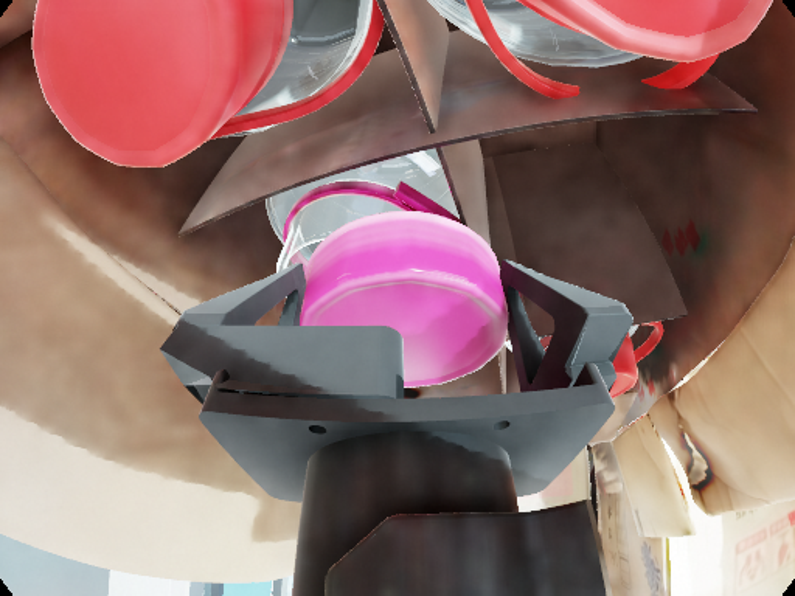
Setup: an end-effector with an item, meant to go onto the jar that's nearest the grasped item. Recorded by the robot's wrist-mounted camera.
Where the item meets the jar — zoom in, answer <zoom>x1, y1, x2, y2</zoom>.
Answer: <zoom>250, 0, 710, 460</zoom>
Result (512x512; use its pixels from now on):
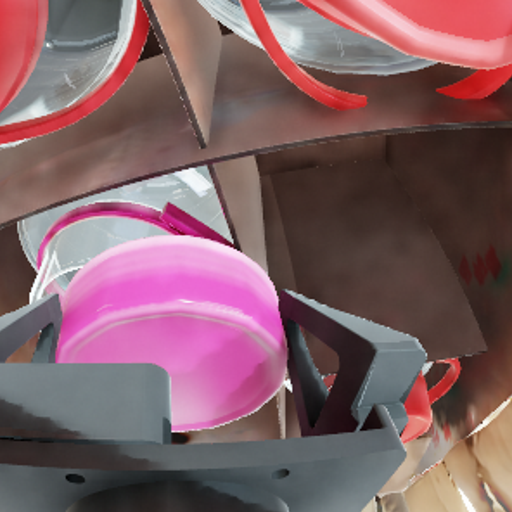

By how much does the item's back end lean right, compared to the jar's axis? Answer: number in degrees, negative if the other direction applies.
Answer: 3.8

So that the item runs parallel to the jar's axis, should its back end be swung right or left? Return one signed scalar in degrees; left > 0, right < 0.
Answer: 3.8

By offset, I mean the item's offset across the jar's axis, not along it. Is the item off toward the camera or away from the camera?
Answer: toward the camera

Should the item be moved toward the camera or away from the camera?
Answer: away from the camera

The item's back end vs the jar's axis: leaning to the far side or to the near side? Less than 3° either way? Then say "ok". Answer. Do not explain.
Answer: Near side

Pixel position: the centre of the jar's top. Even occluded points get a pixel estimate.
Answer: (112,323)

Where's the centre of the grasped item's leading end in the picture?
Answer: (170,323)

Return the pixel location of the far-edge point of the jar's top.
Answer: (110,365)

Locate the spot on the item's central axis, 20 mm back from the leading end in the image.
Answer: (171,355)

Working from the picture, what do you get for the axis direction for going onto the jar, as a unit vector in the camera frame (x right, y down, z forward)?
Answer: [0.07, -0.82, 0.57]

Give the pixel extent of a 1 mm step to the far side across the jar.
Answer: 1.0

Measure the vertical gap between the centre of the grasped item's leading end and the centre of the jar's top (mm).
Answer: 11

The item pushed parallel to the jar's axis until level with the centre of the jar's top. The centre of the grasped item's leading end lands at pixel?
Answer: (171,306)
